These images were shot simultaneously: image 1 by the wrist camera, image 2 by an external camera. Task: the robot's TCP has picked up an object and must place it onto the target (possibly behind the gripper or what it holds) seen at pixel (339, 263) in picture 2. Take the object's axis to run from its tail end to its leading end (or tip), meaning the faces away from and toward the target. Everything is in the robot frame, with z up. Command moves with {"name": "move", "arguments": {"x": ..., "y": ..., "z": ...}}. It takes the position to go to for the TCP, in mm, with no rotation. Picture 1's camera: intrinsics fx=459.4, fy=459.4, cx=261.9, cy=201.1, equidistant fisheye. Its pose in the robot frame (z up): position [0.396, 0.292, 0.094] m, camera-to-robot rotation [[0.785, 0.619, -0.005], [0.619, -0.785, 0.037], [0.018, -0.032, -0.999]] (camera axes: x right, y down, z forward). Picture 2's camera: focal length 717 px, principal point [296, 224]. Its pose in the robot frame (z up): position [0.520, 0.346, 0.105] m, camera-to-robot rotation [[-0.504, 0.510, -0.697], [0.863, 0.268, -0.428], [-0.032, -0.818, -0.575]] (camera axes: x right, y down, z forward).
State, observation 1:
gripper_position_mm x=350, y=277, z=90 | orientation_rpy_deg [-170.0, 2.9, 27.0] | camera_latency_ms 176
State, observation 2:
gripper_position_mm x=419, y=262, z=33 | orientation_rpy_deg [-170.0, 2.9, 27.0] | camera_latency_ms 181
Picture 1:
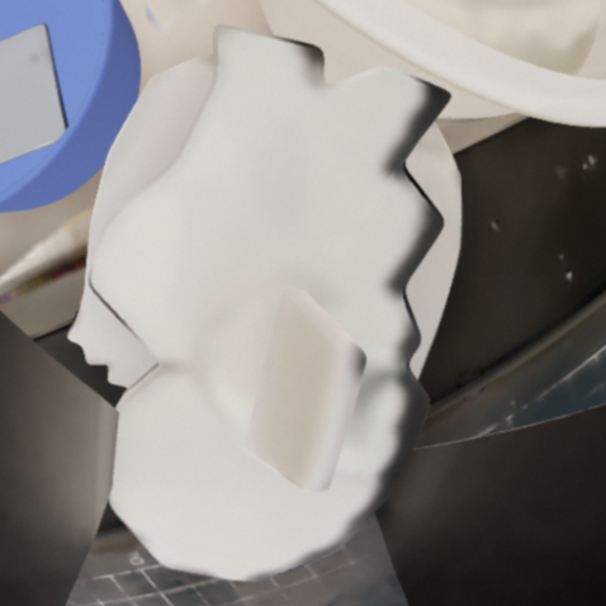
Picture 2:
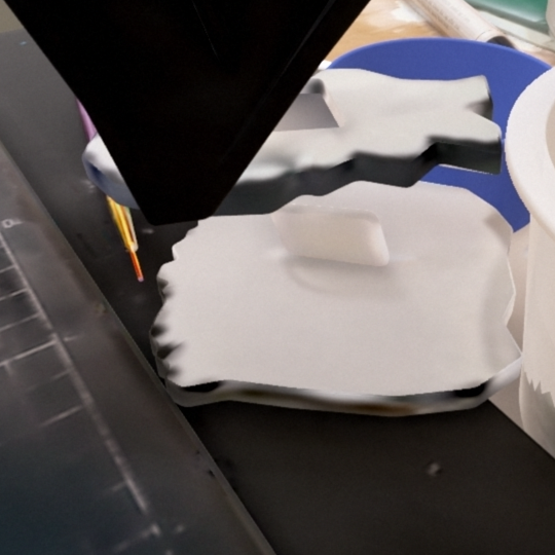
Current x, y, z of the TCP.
x=419, y=262, z=33
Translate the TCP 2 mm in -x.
{"name": "move", "arguments": {"x": 417, "y": 262, "z": 33}}
